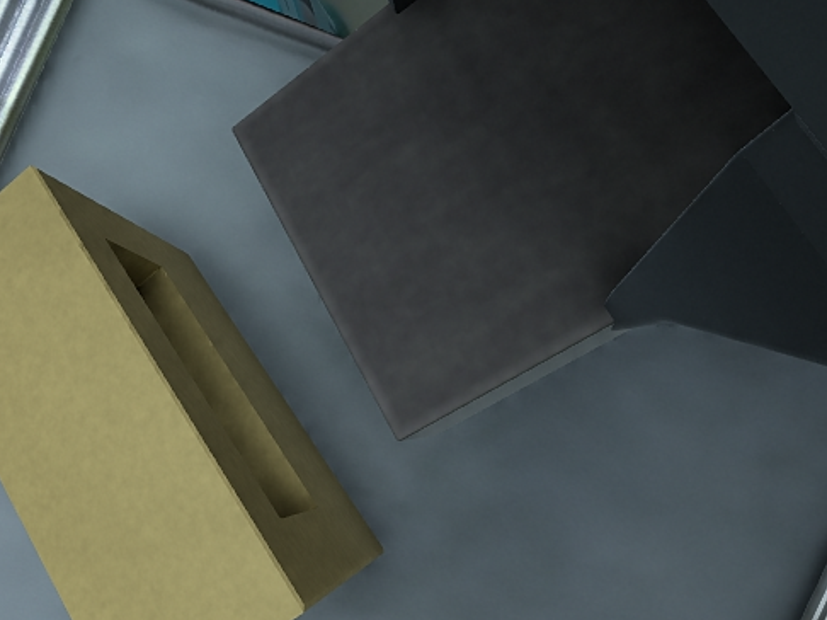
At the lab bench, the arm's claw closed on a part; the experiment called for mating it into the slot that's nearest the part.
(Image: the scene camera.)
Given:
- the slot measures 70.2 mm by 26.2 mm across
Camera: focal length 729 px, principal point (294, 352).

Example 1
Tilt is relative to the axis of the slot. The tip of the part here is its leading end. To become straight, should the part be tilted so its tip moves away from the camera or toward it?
It should be tilted so its tip moves toward the camera.

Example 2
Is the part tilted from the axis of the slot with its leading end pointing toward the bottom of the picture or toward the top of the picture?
up

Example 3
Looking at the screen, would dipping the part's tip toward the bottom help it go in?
Yes

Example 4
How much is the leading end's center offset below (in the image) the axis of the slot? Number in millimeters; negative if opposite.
0.2

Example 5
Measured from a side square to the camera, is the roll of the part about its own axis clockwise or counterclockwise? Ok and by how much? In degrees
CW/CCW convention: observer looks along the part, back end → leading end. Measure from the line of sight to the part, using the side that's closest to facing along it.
clockwise, 19.3°

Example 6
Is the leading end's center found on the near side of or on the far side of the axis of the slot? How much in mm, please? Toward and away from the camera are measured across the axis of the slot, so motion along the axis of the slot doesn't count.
near side, 8.9 mm

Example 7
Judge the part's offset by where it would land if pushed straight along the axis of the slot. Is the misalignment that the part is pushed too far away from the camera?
No

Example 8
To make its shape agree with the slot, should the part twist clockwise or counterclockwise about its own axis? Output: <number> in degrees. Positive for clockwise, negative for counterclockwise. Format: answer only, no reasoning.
-1.4
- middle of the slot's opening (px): (213, 375)
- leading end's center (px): (332, 284)
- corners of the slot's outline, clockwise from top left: (104, 238), (162, 266), (318, 507), (280, 518)
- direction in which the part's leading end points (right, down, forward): [-0.80, 0.51, 0.33]
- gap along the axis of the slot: 33.3 mm
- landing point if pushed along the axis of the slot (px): (204, 383)
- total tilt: 10.3°
